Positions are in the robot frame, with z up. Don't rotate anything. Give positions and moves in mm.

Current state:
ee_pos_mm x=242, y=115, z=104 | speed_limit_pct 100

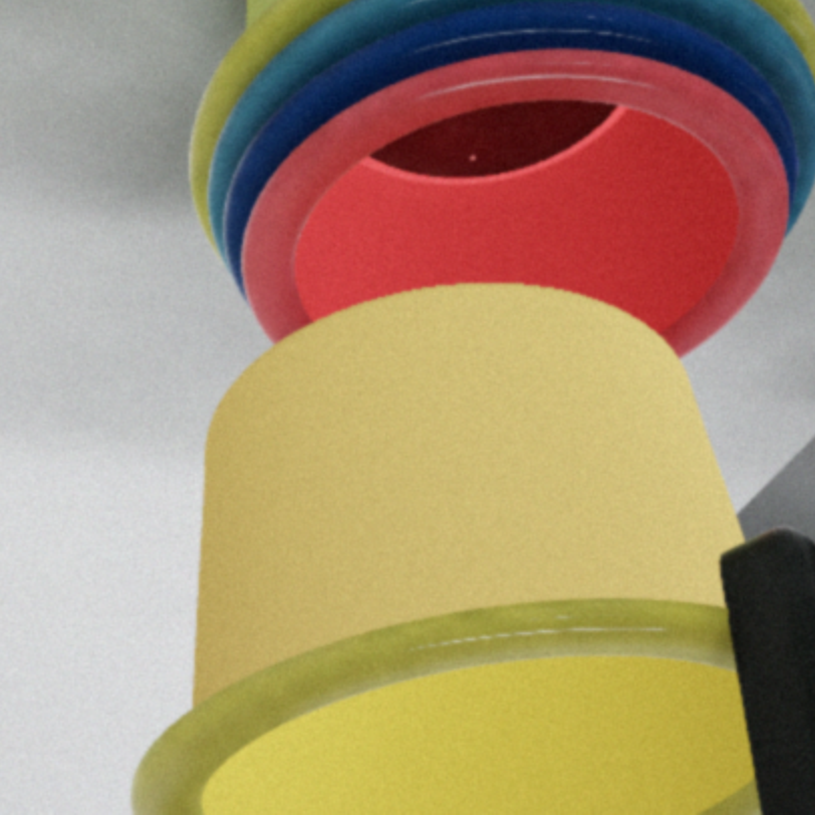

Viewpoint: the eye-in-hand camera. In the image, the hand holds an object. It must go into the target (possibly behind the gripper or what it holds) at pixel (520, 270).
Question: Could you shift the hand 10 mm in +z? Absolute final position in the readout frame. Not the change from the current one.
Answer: x=242, y=115, z=114
